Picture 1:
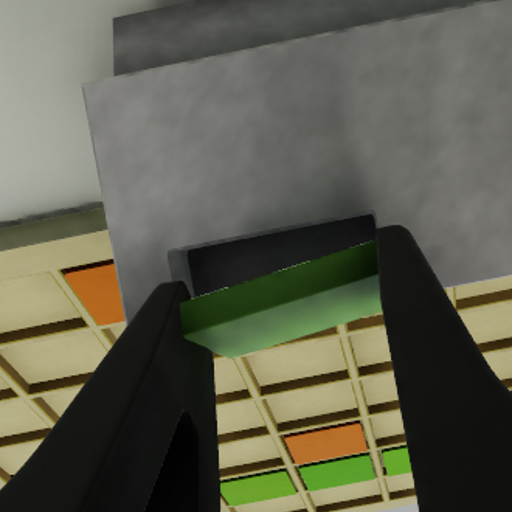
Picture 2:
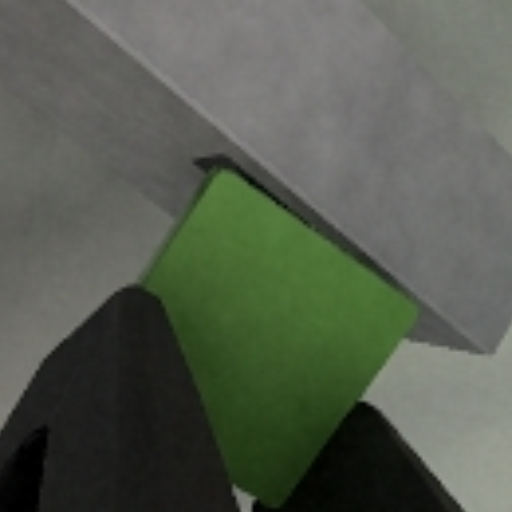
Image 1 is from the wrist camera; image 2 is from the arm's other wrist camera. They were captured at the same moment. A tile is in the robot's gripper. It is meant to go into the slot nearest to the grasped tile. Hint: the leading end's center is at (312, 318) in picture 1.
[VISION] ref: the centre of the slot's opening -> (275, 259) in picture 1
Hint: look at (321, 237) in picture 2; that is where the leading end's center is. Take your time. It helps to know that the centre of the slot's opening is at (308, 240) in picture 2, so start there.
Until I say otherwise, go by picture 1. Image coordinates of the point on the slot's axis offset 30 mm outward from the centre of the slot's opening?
(250, 261)
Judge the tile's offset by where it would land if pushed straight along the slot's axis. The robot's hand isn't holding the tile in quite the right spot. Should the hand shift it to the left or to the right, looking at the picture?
It should shift it to the left.
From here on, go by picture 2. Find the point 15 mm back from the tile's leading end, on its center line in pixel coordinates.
(233, 365)
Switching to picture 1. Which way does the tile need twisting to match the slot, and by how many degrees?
Clockwise, 7°
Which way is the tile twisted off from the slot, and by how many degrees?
Counterclockwise, 7°
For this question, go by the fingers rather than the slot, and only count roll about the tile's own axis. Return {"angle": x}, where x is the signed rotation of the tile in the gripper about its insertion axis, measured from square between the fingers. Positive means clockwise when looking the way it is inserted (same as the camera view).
{"angle": -9}
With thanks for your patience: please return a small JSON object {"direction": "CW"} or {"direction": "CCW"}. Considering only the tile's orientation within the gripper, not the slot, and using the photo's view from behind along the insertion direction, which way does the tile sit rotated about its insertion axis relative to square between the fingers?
{"direction": "CCW"}
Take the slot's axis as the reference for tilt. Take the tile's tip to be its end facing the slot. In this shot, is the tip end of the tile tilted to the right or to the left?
It's tilted to the right.
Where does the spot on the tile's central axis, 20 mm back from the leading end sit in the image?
(287, 294)
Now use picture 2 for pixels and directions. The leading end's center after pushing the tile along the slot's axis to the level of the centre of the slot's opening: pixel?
(331, 221)
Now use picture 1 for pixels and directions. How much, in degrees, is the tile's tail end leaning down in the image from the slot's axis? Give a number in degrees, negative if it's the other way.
-12
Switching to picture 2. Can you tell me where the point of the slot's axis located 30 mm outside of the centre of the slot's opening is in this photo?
(160, 482)
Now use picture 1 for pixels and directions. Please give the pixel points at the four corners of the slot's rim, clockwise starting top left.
(166, 250), (374, 208), (386, 269), (177, 309)
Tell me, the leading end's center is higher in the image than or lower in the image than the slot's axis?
lower
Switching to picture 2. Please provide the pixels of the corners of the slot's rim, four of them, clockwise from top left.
(189, 160), (224, 153), (421, 317), (375, 310)
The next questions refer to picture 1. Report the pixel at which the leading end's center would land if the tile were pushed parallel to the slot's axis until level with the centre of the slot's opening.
(313, 318)
